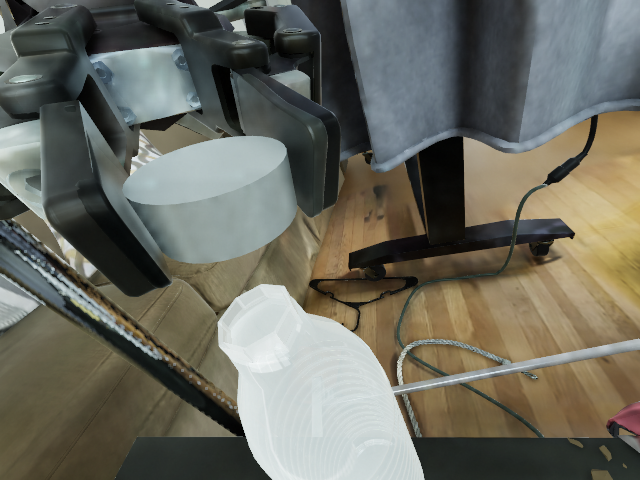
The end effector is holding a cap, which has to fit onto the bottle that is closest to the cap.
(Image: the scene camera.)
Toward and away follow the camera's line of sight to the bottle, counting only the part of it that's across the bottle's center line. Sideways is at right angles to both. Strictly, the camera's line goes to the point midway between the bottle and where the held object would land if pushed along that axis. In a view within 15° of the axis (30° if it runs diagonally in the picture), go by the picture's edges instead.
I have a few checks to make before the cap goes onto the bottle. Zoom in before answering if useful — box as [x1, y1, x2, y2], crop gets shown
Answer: [90, 120, 430, 460]
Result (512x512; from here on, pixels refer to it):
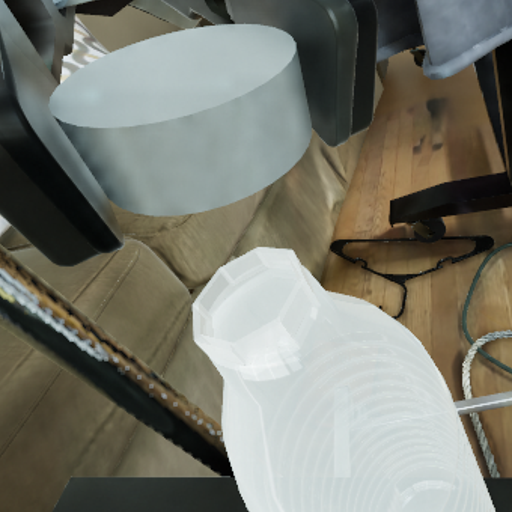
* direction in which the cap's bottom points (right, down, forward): [0.11, 0.77, 0.63]
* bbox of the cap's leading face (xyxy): [102, 95, 312, 216]
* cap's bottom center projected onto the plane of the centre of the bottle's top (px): (299, 284)
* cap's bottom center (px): (211, 143)
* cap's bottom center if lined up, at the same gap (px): (146, 161)

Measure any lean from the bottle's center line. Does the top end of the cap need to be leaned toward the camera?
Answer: No

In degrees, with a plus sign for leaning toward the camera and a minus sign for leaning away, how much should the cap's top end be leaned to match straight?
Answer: -10.0°

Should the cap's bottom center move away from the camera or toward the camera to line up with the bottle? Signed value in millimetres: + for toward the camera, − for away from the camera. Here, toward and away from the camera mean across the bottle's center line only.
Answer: -7.3

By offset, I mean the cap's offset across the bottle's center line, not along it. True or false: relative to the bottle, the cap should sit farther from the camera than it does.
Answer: True
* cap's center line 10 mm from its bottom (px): (185, 79)
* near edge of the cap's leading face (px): (251, 195)

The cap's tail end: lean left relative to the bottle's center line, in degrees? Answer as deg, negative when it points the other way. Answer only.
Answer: -8.3

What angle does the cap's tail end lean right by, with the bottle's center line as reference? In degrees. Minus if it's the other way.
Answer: 8.3
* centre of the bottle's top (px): (246, 292)
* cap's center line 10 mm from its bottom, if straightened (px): (171, 80)
